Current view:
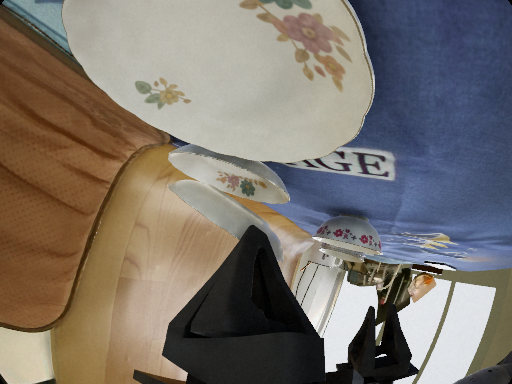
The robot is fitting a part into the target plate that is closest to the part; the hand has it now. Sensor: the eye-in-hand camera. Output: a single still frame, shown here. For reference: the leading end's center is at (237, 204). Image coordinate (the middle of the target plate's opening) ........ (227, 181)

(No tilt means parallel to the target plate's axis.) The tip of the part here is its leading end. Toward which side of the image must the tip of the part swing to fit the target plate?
Left

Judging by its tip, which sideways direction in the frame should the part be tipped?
Left

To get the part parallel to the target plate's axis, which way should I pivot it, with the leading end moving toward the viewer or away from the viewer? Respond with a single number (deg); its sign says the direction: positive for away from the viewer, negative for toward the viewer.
+4

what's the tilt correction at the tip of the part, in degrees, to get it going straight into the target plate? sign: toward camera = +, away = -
-4°

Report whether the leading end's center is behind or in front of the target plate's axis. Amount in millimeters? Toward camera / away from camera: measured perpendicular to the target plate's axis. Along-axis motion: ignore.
Hard to tell from this view: probably between 12 mm in front and 6 mm behind. I'd look again from closer, or from another side.

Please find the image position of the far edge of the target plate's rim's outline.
(225, 191)

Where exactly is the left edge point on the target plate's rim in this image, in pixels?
(170, 161)

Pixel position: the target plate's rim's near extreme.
(230, 163)

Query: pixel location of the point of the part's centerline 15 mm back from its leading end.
(227, 219)

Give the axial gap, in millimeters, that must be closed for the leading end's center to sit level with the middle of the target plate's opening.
17 mm

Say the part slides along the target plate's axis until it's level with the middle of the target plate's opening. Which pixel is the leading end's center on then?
(244, 185)

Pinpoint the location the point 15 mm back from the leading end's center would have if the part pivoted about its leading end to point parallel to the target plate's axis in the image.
(232, 221)
